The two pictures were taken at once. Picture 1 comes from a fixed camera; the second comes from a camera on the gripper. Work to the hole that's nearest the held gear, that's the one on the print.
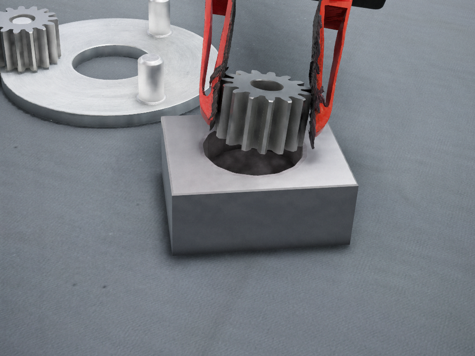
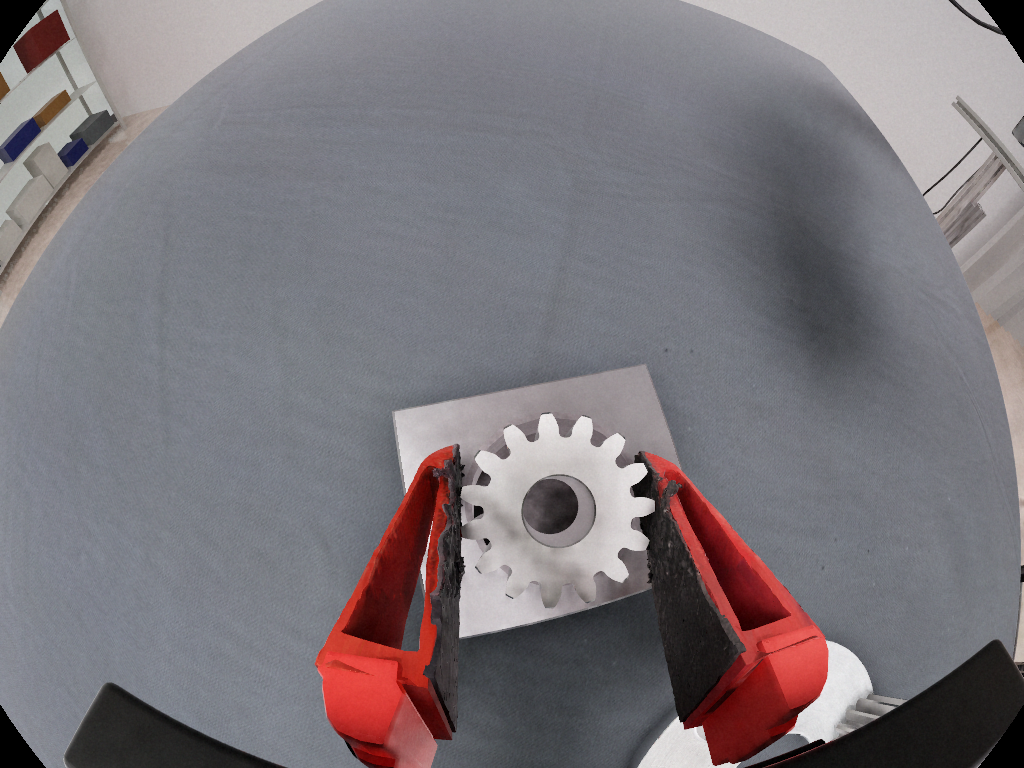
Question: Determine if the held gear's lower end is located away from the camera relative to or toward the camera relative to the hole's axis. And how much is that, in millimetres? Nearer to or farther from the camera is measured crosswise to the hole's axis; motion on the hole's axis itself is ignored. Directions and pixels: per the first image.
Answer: Away, 3.3 mm
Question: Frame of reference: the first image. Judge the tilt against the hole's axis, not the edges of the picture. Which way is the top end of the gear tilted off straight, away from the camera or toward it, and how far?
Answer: Away from the camera, 9 degrees
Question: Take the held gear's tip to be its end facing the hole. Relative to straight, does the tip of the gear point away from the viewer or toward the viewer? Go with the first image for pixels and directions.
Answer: toward
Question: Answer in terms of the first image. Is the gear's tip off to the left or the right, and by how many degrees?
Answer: The left, 5°
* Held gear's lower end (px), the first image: (258, 136)
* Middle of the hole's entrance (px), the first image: (253, 147)
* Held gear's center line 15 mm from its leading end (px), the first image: (263, 106)
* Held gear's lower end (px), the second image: (550, 506)
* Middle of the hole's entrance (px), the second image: (555, 496)
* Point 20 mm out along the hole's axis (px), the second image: (569, 484)
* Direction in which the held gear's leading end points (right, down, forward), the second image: [0.02, 0.25, 0.97]
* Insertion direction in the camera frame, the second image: [-0.06, 0.40, 0.91]
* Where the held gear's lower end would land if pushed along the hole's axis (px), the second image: (548, 508)
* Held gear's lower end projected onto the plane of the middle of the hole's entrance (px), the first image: (258, 144)
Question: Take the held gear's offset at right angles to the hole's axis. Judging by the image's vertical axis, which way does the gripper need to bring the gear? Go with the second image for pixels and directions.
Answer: Up
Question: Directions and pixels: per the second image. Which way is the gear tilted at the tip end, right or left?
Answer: Right
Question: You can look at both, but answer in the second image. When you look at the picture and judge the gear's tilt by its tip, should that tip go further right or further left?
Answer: The tip should go further left.
